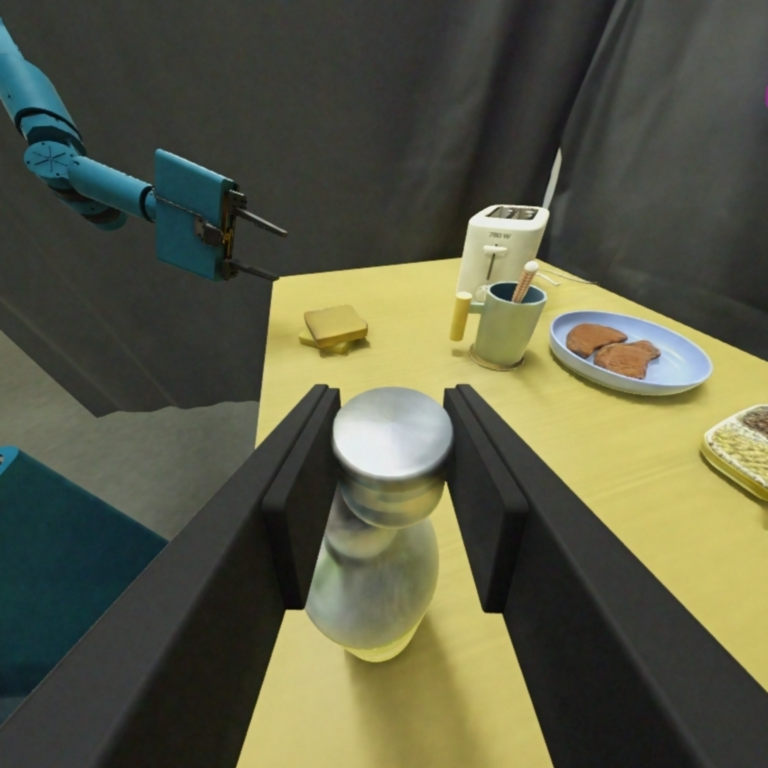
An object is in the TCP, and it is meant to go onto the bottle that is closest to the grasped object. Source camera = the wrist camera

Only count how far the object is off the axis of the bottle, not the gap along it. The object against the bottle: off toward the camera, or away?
toward the camera

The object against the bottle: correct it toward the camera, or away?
away

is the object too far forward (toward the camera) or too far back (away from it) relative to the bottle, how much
too far forward, 2.6 mm

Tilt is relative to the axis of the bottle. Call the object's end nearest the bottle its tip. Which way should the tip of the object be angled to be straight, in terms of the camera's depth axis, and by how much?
Away from the camera, 4°

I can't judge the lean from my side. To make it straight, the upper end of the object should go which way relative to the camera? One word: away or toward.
toward

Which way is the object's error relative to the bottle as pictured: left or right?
Right

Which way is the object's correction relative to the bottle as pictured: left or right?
Left
